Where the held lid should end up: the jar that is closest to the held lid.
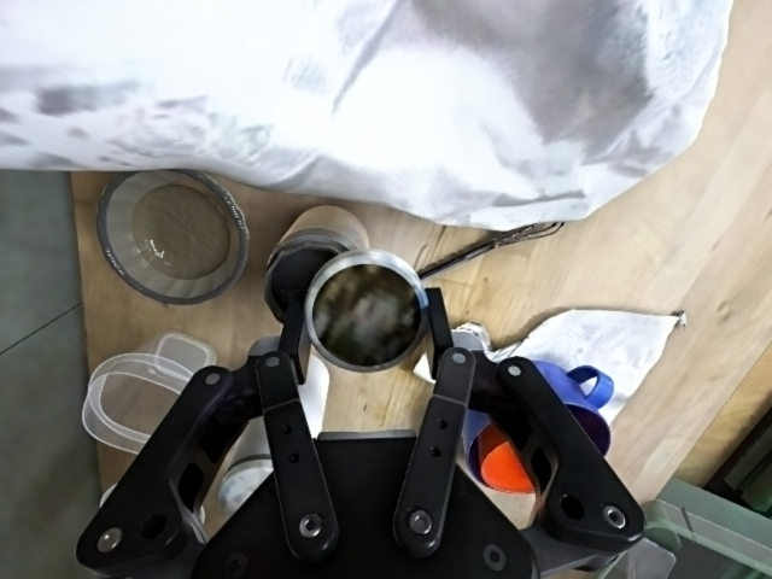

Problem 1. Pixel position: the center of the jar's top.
(314, 293)
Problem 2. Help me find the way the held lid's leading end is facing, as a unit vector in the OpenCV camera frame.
[-0.07, -0.32, 0.95]
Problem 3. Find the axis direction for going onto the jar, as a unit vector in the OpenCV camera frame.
[-0.05, -0.41, 0.91]
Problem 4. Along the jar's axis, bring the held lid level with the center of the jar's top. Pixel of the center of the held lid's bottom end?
(366, 293)
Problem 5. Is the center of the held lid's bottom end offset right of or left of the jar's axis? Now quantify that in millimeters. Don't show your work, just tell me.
right, 25.3 mm
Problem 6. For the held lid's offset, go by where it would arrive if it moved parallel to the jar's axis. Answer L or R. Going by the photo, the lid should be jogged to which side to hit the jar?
L
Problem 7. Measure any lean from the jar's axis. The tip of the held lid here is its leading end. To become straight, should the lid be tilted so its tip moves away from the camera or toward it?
It should be tilted so its tip moves toward the camera.
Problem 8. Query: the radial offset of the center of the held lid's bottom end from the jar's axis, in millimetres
25.6 mm
